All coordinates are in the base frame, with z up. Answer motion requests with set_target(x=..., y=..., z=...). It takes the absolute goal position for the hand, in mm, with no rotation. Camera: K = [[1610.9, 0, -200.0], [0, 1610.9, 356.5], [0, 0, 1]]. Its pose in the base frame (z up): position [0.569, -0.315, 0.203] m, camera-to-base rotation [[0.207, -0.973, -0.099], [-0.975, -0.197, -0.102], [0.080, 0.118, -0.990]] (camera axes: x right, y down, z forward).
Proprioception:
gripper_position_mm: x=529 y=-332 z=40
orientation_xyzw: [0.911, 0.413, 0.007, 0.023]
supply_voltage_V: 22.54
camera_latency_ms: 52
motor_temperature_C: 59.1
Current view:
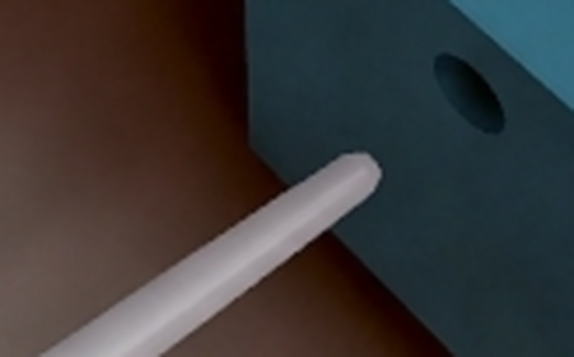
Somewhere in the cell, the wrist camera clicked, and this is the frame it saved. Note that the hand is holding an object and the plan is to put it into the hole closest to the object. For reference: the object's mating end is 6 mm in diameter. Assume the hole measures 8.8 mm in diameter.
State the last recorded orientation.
[0.911, 0.413, 0.007, 0.023]
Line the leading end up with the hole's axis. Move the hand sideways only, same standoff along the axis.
set_target(x=530, y=-331, z=48)
